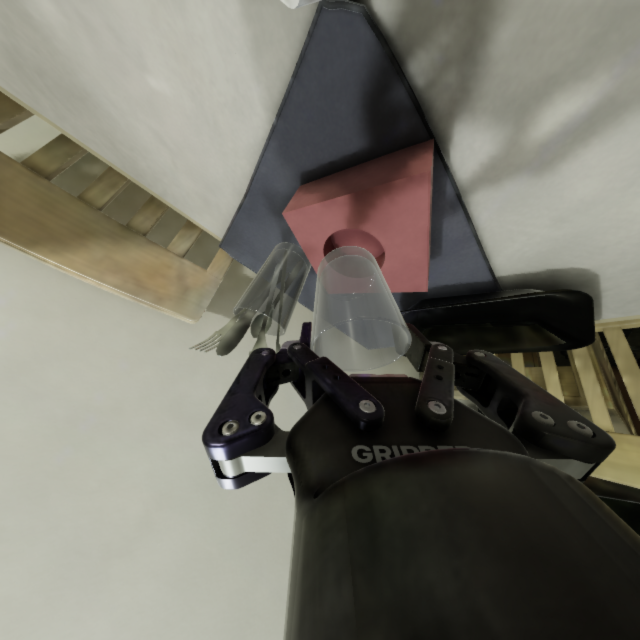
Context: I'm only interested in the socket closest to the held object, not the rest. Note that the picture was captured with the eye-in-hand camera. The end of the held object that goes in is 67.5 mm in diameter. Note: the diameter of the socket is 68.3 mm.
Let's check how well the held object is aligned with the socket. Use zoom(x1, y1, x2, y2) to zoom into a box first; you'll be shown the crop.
zoom(250, 180, 470, 400)
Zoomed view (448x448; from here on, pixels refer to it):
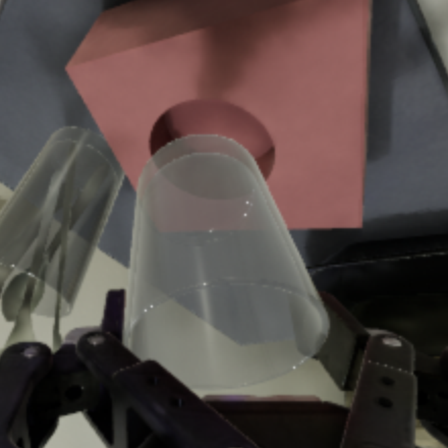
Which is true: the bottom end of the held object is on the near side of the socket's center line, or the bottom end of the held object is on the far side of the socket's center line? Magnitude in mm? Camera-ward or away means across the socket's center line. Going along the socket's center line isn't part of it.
far side, 5.8 mm
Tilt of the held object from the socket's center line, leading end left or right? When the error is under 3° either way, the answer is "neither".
left
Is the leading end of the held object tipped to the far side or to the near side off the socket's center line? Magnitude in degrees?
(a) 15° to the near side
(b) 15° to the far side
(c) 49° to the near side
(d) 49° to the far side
b
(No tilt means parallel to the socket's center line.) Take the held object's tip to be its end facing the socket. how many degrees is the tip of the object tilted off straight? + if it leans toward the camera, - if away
-15°
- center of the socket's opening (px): (209, 155)
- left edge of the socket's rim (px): (149, 137)
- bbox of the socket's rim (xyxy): [149, 98, 274, 199]
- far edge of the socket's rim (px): (196, 196)
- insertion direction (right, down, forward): [0.30, -0.84, 0.44]
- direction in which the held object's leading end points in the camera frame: [-0.01, -0.76, 0.64]
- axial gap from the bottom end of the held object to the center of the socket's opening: 19.2 mm
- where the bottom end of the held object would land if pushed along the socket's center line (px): (205, 163)
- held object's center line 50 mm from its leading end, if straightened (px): (172, 264)
